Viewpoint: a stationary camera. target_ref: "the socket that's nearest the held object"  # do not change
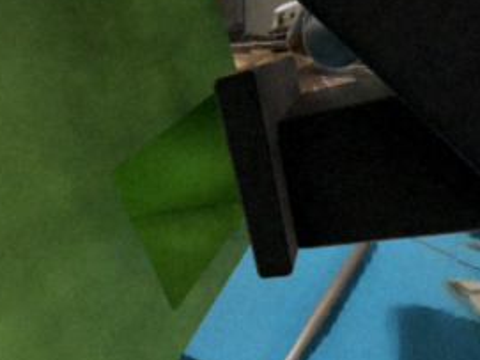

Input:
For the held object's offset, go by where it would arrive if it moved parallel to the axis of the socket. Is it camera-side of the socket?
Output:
Yes.
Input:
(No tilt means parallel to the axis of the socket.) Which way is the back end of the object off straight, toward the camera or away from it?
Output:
Away from the camera, by 8.1°.
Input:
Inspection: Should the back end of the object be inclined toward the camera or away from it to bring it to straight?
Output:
The back end should be inclined 8.1° toward the camera.
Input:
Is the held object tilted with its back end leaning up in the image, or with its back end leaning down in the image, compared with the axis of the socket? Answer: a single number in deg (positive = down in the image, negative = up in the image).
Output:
-0.8
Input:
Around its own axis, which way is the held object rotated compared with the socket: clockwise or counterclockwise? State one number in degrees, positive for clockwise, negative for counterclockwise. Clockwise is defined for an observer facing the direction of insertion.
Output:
+6.7
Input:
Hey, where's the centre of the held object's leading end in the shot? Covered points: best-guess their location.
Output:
(266, 150)
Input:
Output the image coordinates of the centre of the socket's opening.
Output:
(201, 186)
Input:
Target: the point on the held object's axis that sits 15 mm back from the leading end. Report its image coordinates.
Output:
(397, 119)
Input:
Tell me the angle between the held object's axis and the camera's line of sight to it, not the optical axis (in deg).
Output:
77.7°
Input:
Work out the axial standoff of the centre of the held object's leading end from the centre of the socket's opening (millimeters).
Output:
12 mm
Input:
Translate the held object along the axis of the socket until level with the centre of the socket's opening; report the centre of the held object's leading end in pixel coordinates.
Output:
(189, 166)
